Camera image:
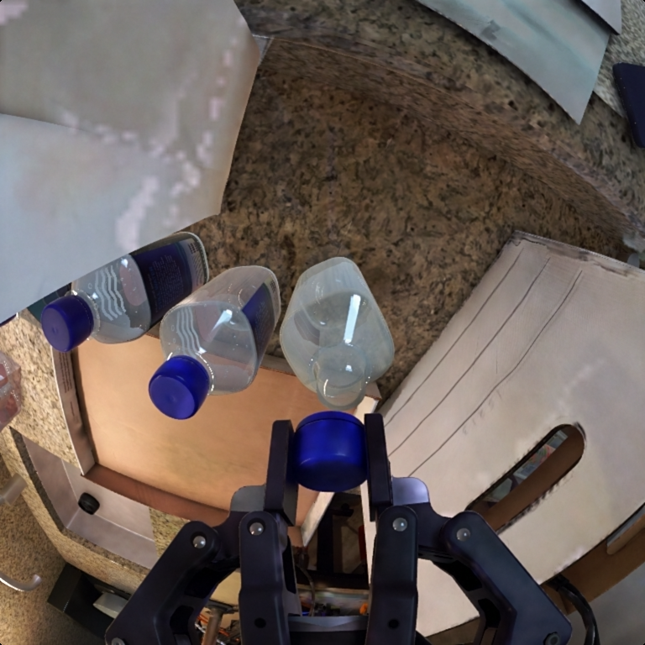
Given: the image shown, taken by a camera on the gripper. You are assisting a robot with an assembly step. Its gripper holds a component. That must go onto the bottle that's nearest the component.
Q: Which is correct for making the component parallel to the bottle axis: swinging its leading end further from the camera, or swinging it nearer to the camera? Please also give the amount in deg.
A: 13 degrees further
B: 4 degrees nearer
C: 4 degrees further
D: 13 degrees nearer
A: A
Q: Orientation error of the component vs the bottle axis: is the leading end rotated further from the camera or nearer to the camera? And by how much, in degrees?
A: Nearer, 13 degrees
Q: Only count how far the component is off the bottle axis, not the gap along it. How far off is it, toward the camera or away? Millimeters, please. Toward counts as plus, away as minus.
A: -4.0 mm
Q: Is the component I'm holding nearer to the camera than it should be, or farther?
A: It's farther than it should be.
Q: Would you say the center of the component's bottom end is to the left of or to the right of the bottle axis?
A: Left
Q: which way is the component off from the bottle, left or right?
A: left
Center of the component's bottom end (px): (330, 431)
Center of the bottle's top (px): (341, 391)
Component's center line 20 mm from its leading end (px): (330, 474)
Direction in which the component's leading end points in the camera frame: [0.01, -0.55, 0.83]
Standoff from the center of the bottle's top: 23.5 mm
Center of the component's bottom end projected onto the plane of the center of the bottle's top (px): (330, 399)
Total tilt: 13 degrees
